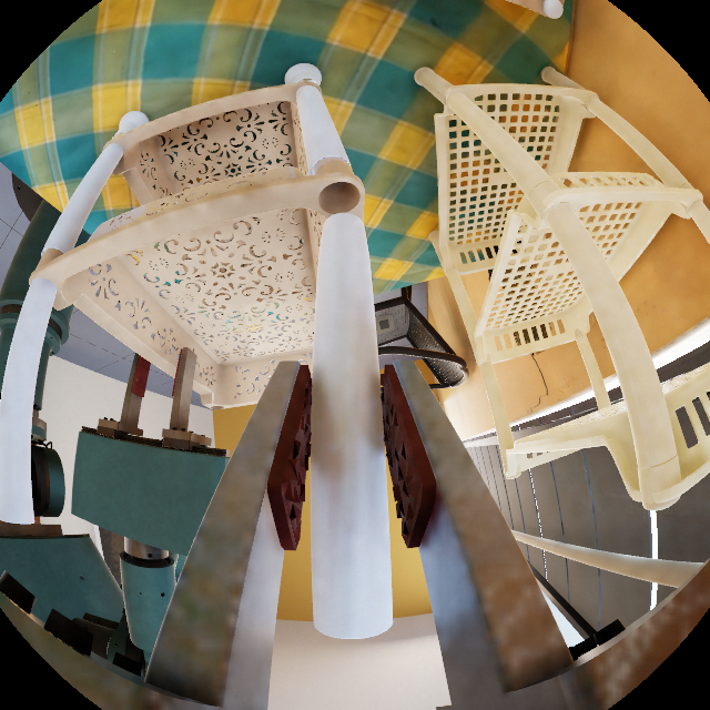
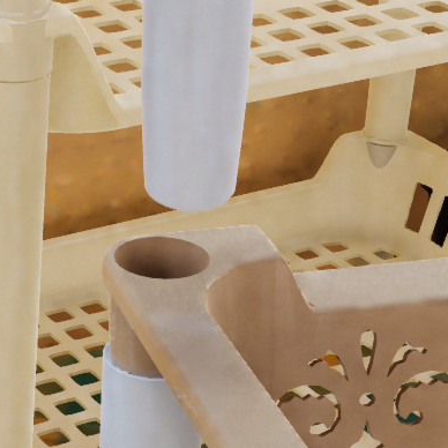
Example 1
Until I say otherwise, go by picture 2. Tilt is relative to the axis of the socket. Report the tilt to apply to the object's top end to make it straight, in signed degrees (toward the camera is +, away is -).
-10°

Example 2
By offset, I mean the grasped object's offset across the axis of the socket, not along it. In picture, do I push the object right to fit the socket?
No

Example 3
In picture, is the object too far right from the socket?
Yes

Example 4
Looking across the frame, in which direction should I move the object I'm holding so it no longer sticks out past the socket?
To the left.

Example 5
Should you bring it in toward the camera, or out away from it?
In toward the camera

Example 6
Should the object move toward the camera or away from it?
toward

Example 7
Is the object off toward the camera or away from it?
away
